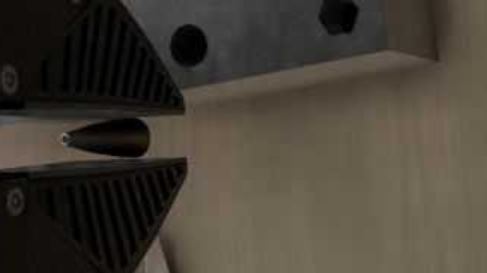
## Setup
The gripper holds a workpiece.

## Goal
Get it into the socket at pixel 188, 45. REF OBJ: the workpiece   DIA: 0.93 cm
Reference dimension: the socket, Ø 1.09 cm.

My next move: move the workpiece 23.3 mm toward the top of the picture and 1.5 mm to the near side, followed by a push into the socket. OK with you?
Not yet. Tilt the workpiece's back end 5 degrees to the near side, pivoting on its leading end. Then make that move, and guide it straight in.
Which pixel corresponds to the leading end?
(135, 137)
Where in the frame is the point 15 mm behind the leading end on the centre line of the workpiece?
(84, 138)
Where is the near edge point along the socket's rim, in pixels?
(206, 46)
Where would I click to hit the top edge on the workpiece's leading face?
(136, 118)
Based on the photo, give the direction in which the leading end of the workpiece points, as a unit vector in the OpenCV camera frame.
[0.40, -0.03, 0.92]
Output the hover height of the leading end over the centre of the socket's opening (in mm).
15.4 mm
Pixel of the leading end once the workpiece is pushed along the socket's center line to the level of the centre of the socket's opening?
(177, 137)
